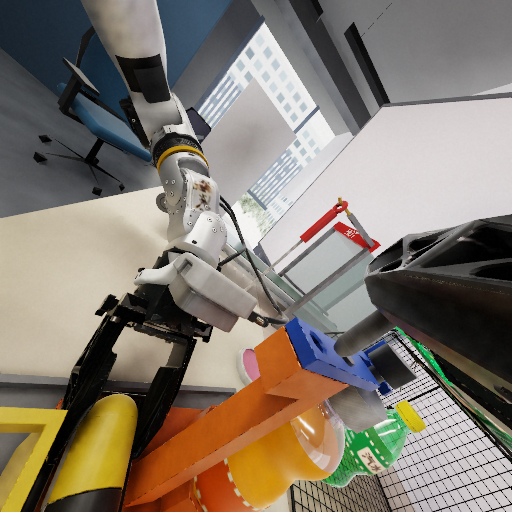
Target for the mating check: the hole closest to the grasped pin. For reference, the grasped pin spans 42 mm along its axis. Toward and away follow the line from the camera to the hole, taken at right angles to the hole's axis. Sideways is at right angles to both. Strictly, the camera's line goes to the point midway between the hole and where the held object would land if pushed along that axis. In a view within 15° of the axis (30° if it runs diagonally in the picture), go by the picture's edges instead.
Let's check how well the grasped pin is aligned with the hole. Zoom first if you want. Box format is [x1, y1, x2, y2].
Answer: [300, 290, 440, 430]
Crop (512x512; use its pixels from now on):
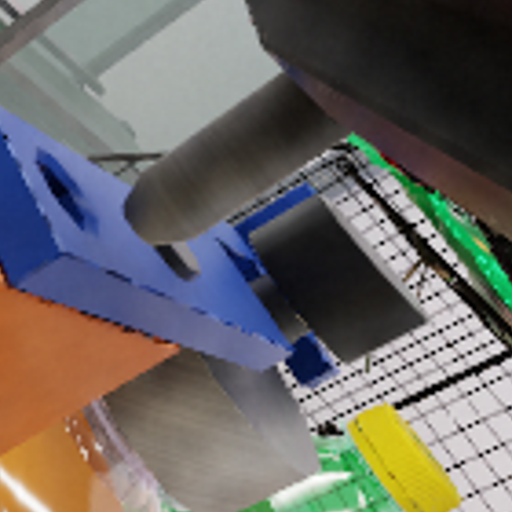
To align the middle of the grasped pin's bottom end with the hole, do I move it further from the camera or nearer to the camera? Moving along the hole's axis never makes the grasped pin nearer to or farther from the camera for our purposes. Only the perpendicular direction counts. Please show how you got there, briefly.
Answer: Leading end at (135, 226), hole at (66, 191)
Gap along the axis ≈ 5.2 mm
Pushed straight in, it lands at (92, 254)
Its miss has a component of 13.7 px nearer to the camera
Scale that way ≈ 2.59 px/mm
Offset = 13.7 / 2.59 = 5.3 mm
Final answer: further
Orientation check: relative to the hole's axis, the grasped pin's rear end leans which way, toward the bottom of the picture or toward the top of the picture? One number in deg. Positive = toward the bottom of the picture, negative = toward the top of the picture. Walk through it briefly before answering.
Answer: Leading end at (135, 226)
10 mm back along its center line: (219, 168)
If it were straight, that would be at (221, 170)
The difference has a component of 2.6 px toward the top of the picture
At about 12.71 px/mm, that's 2.6 / 12.71 = 0.2 mm
Its rear end leans asin(0.2 / 10) = 1° that way, so its leading end points toward the bottom of the picture
Final answer: -1
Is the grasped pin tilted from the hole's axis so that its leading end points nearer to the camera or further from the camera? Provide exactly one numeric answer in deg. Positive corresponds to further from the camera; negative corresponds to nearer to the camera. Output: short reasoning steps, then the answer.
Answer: If it were straight, the grasped pin would be seen about 77° from end-on
It's seen about 77° from end-on
Its rear end leans 77 - 77 = 0°
Final answer: 0
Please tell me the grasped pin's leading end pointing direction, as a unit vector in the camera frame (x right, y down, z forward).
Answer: [-0.71, 0.67, 0.23]
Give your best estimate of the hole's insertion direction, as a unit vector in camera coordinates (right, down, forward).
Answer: [-0.71, 0.66, 0.24]
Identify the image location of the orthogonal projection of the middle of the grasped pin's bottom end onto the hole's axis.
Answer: (104, 165)
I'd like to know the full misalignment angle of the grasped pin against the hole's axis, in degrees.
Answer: 1
